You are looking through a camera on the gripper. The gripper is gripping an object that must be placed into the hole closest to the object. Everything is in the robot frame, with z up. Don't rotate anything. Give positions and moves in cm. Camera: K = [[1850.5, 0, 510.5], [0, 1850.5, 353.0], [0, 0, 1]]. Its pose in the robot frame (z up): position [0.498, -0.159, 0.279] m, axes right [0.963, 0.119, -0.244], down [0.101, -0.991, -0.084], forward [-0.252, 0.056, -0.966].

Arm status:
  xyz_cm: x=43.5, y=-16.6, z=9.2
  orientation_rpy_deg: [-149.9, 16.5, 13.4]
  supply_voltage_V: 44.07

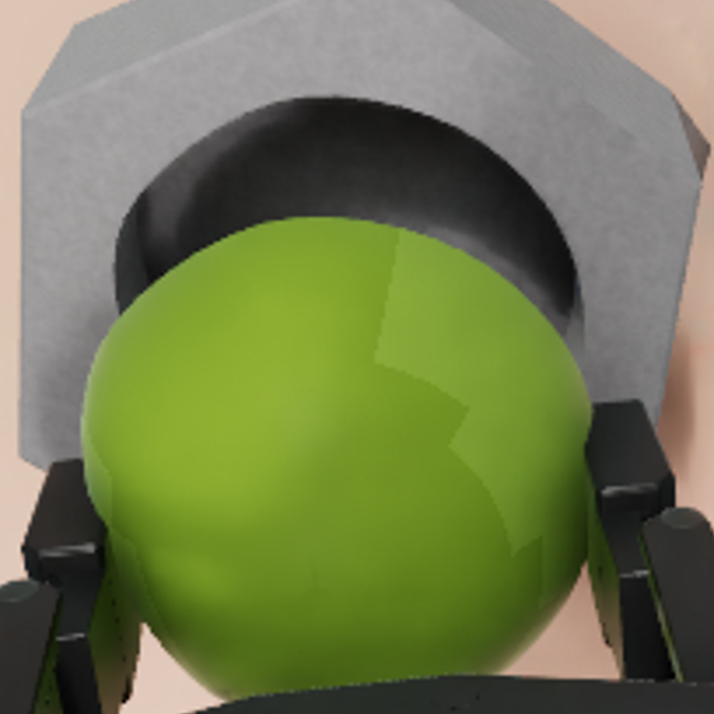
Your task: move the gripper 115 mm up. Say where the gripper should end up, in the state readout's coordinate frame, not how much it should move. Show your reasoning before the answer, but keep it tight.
Now at x=43.5, y=-16.6, z=9.2
Move by x=0.0, y=0.0, z=11.5
x: 43.5 + 0.0 = 43.5
y: -16.6 + 0.0 = -16.6
z: 9.2 + 11.5 = 20.7
Final answer: x=43.5, y=-16.6, z=20.7
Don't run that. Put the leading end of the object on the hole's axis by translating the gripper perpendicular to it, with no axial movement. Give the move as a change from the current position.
x=0.0, y=0.3, z=0.2
